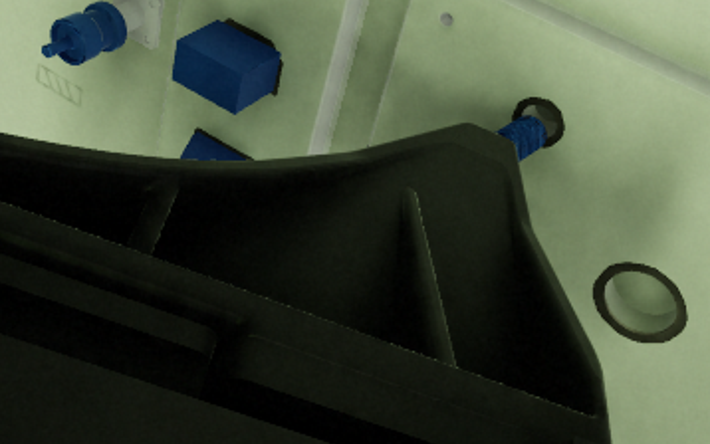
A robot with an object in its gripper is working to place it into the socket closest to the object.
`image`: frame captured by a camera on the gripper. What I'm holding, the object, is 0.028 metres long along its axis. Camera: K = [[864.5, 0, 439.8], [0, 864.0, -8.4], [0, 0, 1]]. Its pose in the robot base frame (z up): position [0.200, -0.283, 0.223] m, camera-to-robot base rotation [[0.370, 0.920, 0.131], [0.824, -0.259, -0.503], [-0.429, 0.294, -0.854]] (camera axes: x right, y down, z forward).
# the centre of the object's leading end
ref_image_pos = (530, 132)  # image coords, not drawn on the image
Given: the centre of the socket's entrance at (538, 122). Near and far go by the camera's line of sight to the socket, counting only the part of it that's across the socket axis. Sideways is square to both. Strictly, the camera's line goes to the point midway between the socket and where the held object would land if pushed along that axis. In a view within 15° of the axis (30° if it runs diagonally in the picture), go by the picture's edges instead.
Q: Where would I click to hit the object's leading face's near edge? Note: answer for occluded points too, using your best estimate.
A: (540, 120)

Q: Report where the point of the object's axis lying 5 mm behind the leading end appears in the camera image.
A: (520, 139)

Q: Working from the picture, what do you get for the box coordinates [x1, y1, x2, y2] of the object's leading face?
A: [515, 114, 546, 149]

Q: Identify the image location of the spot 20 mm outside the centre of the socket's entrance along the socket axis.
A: (506, 162)

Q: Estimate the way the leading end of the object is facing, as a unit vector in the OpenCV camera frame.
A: [0.57, -0.18, 0.80]

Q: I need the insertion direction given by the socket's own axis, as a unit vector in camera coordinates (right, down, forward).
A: [0.43, -0.29, 0.85]

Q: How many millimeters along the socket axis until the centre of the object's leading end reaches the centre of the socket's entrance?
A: 1.1 mm

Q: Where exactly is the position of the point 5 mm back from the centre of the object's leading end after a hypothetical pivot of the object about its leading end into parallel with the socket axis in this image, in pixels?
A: (523, 141)

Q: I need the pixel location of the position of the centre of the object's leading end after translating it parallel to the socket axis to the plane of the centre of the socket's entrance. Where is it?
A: (532, 130)

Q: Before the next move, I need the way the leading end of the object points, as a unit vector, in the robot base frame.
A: [0.15, 0.11, -0.98]

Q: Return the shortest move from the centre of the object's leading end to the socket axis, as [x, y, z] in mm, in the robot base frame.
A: [-1.5, 2.2, 0.0]

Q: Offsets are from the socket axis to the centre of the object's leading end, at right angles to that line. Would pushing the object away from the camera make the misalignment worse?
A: Yes

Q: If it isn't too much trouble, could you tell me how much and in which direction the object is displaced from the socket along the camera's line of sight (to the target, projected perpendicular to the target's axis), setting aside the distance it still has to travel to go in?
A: 2.6 mm away from the camera

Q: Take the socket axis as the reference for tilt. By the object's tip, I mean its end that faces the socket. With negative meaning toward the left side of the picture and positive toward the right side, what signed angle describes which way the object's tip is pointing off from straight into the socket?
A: +10.5°

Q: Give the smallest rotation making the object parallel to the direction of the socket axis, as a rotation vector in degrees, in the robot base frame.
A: [-6, 8, 0]

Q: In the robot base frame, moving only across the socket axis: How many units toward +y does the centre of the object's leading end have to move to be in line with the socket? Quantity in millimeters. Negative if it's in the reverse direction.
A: 2.2
